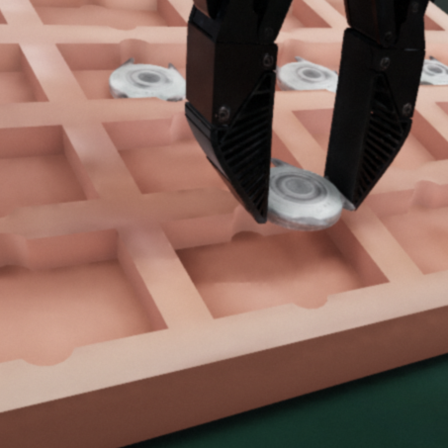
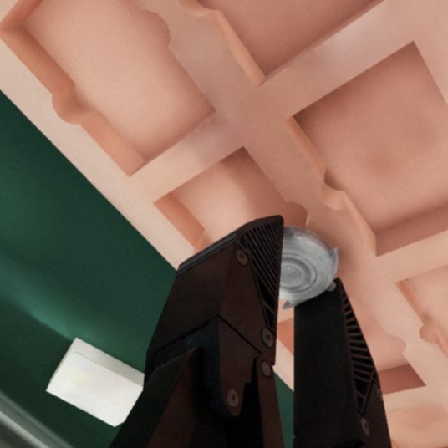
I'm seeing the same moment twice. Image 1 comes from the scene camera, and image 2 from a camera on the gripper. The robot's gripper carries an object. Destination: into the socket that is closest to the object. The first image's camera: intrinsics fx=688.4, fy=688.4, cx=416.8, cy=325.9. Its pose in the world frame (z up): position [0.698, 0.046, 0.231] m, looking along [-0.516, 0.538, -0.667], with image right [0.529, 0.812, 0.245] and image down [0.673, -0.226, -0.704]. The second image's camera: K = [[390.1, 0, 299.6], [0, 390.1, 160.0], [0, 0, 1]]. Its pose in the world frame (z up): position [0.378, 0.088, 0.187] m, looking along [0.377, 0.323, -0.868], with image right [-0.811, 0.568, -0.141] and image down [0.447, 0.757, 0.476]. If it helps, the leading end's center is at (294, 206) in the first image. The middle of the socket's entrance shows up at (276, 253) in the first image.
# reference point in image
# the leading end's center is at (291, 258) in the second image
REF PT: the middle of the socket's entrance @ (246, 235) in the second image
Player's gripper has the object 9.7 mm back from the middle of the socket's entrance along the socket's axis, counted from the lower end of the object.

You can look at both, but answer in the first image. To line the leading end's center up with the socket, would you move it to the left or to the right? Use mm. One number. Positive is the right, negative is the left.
-4.7
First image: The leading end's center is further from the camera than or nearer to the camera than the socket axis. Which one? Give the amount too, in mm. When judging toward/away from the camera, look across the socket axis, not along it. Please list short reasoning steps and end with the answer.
The first image: leading end at (294, 206), socket at (276, 253)
The second image: leading end at (291, 258), socket at (246, 235)
Let g be the gap along the axis, d the offset away from the first image's camera, and s the offset to the right in the first image
s ≈ 4.7 mm
In the first image it looks 22.6 mm out along the axis: 0.78 g + 0.63 d - 0.01 s = 22.6
In the second image it looks 23.7 mm across the axis (right is positive): 0.9 d + 0.43 s = 23.7
Solving: g = 9.6 mm, d = 24.1 mm
So: further, 24.1 mm
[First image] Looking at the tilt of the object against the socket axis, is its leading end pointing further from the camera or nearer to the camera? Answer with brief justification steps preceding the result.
If it were straight, the object would be seen about 55° from end-on
It's seen about 57° from end-on
Its tail end leans 57 - 55 = 2° further from the camera, so its leading end points nearer to the camera
So: nearer
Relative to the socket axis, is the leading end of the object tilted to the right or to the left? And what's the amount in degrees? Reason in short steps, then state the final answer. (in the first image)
Leading end at (294, 206)
10 mm back along its center line: (298, 187)
If it were straight, that would be at (297, 187)
The difference has a component of 0.8 px to the right
At about 2.31 px/mm, that's 0.8 / 2.31 = 0.3 mm
Its tail end leans asin(0.3 / 10) = 2° that way, so its leading end points to the left
So: left, 2 deg
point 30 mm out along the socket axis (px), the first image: (284, 196)
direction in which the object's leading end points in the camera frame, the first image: [-0.28, 0.72, 0.63]
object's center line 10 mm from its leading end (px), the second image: (288, 274)
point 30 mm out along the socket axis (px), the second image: (228, 280)
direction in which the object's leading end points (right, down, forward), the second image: [0.10, -0.51, 0.86]
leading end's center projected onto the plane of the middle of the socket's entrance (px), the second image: (294, 244)
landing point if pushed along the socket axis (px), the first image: (292, 223)
